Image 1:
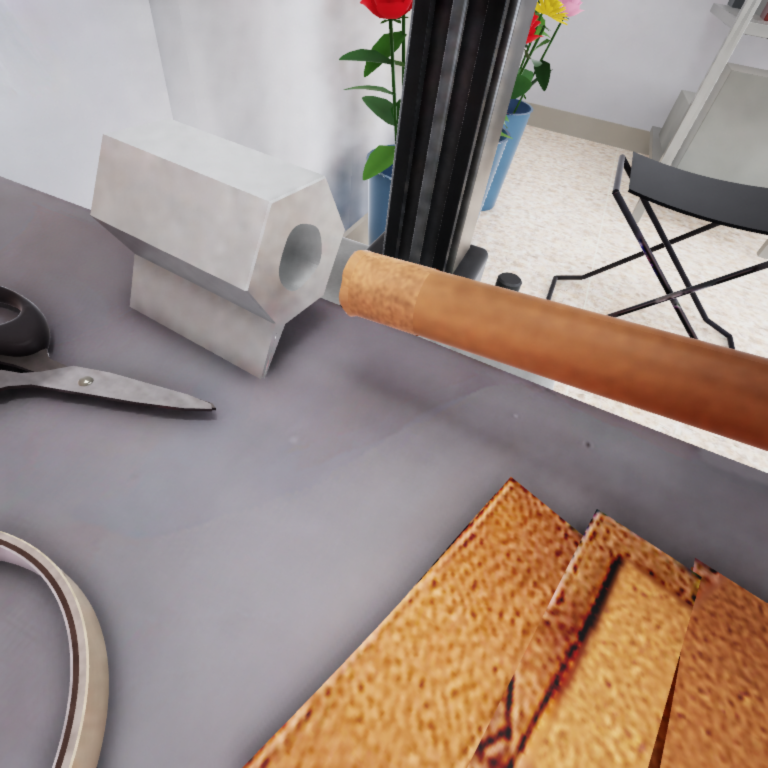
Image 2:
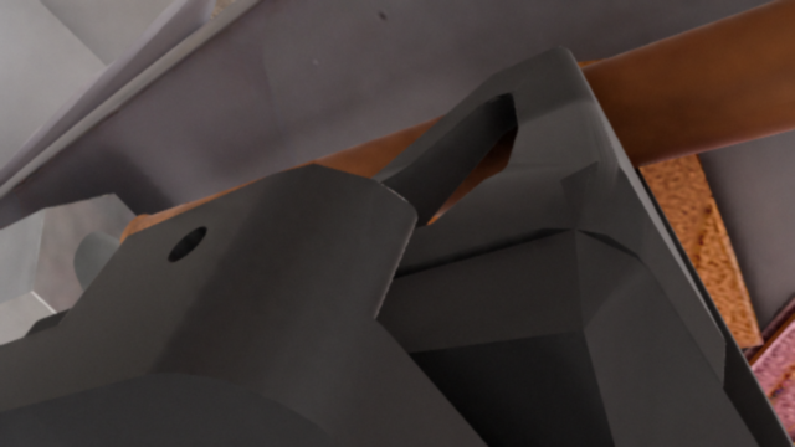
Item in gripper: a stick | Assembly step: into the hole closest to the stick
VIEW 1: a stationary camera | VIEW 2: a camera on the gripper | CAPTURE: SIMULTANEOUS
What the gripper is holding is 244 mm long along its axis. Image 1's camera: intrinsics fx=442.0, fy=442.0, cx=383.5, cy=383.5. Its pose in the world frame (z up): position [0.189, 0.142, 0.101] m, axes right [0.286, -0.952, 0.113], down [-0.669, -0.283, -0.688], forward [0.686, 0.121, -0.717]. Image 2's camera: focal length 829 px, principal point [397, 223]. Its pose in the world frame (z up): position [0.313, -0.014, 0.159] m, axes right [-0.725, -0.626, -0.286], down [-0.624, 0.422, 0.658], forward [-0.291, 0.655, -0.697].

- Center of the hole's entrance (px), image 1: [301, 256]
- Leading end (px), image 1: [355, 281]
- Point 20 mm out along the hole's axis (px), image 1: [358, 281]
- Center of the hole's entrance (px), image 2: [106, 268]
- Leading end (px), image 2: [149, 252]
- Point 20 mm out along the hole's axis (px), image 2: [150, 250]
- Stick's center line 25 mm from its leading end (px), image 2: [204, 236]
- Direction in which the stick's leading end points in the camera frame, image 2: [-0.73, 0.18, 0.66]
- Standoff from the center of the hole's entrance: 19.1 mm
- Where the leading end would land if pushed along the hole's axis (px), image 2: [107, 269]
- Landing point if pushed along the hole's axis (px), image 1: [300, 257]

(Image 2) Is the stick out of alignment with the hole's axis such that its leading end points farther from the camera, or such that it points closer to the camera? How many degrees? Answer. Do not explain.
7° farther

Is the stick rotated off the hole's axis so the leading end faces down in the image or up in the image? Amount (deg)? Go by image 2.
3° up

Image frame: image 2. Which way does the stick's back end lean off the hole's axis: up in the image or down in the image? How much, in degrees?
3° down

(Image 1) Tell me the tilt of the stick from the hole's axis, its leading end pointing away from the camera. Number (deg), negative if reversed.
4

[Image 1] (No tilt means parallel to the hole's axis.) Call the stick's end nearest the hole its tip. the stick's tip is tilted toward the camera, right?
no
